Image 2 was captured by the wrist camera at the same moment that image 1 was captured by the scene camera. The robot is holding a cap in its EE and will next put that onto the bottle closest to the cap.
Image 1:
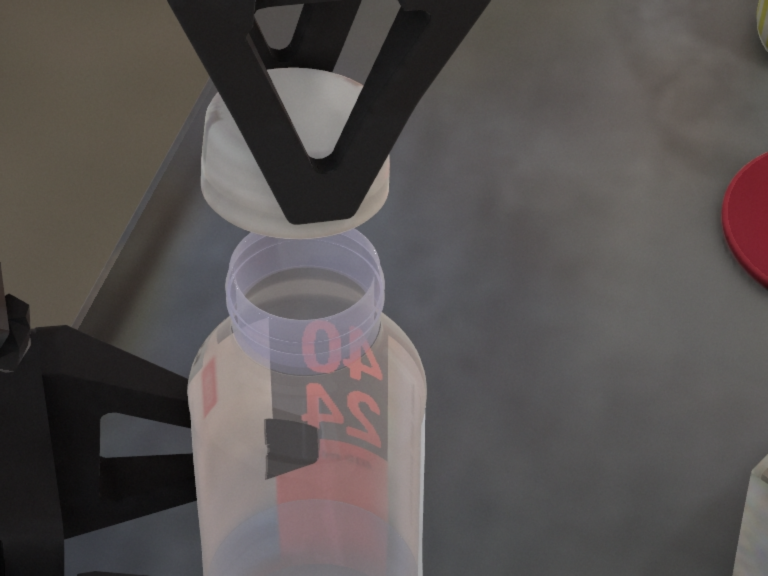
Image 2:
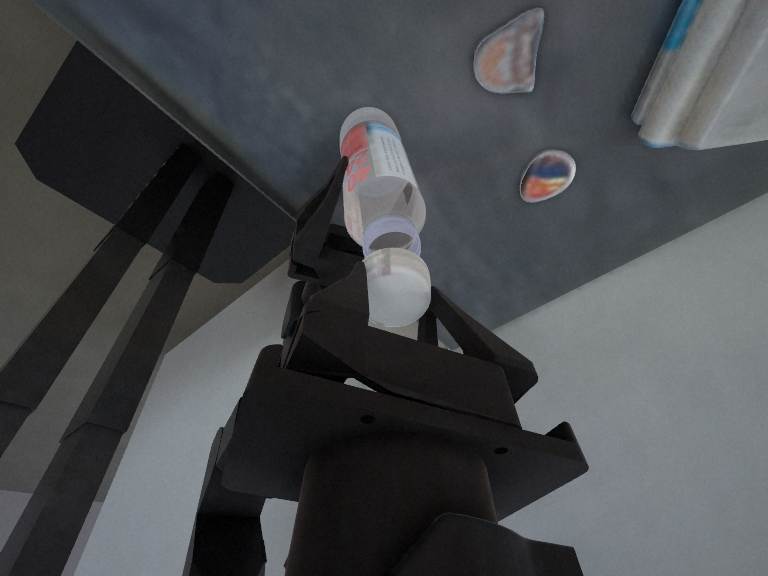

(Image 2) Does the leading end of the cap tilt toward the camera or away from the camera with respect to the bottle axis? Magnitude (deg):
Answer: 8.8° away
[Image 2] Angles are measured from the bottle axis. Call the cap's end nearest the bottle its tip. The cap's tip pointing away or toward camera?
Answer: away
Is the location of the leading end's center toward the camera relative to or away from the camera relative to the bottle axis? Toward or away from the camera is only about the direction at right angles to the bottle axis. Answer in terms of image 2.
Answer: toward
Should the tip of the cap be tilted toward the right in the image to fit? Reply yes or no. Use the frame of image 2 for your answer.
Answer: no
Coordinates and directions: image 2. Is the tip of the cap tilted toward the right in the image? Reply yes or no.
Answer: yes
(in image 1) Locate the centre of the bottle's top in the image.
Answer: [304, 267]
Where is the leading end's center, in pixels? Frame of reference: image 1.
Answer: [294, 188]
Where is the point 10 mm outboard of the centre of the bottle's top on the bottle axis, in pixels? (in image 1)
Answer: [303, 236]
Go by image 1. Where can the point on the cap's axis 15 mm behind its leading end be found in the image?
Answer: [296, 131]
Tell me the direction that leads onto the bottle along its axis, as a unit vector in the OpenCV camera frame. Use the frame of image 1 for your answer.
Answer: [-0.01, 0.69, 0.72]
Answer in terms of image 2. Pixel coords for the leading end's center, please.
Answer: [392, 278]
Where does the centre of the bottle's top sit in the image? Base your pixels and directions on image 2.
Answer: [393, 253]
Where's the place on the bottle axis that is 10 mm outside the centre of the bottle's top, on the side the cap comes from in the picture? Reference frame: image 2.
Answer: [395, 264]
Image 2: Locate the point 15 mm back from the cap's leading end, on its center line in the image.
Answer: [393, 294]
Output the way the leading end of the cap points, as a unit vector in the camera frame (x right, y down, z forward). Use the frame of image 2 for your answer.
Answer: [0.01, -0.60, 0.80]
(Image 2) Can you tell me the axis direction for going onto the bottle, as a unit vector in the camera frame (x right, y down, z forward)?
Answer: [-0.11, -0.69, 0.71]
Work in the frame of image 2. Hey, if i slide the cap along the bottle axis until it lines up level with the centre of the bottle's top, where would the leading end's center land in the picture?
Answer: [387, 254]
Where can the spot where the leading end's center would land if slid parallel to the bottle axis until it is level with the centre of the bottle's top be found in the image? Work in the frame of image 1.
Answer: [297, 258]
